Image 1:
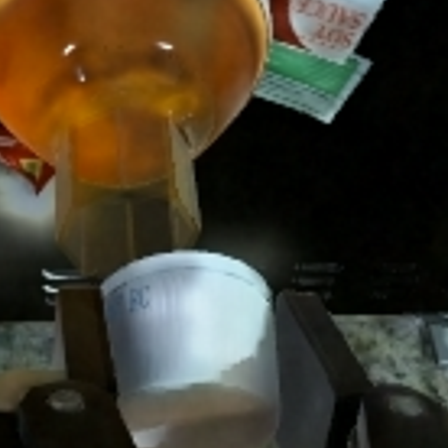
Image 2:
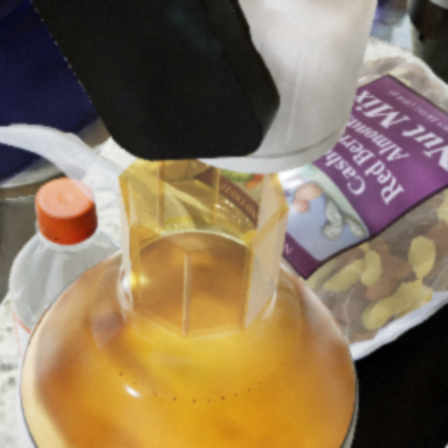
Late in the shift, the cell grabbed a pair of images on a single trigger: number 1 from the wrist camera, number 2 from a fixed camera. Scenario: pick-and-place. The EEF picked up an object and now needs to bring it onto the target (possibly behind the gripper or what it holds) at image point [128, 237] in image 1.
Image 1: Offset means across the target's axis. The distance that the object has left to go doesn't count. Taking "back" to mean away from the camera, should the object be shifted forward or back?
forward
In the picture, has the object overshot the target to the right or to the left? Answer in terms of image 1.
It has overshot to the right.
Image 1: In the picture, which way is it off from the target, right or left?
right
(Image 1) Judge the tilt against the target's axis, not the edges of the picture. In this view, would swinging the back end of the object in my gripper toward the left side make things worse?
Yes
